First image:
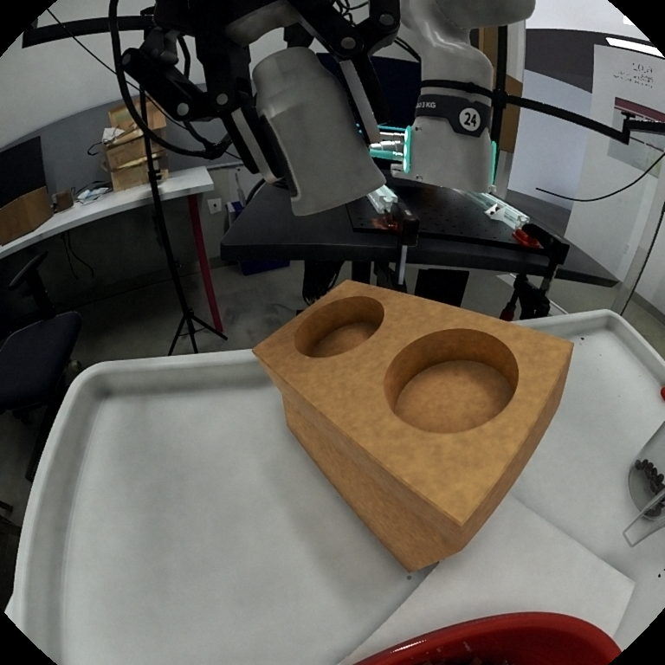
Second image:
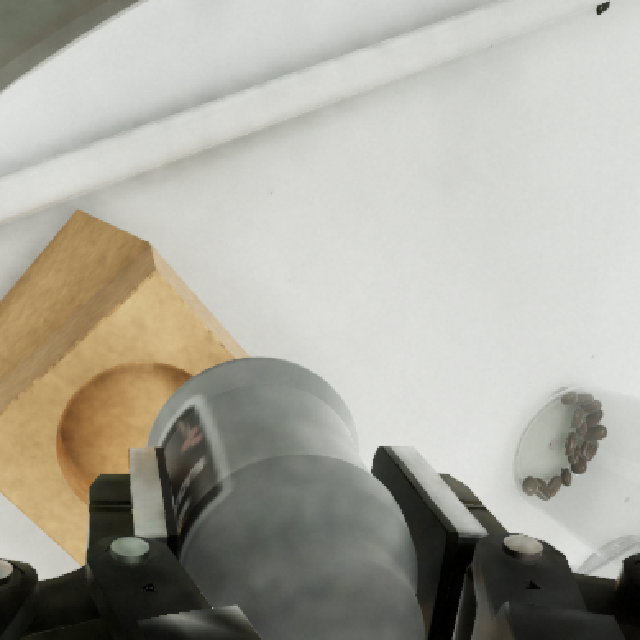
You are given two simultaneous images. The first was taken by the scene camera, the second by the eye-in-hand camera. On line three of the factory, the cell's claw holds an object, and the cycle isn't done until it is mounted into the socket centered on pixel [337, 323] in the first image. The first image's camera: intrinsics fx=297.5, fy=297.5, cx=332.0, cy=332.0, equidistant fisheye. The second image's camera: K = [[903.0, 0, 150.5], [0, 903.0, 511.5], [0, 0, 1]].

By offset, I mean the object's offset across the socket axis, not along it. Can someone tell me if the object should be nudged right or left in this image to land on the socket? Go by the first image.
It should be nudged left.
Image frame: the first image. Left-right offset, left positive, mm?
-23 mm
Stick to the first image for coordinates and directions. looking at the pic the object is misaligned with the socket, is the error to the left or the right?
to the right
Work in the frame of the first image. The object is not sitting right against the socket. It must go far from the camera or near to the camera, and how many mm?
Near to the camera, by 14 mm.
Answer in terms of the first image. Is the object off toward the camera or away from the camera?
away from the camera
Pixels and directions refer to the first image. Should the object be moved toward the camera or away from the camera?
toward the camera
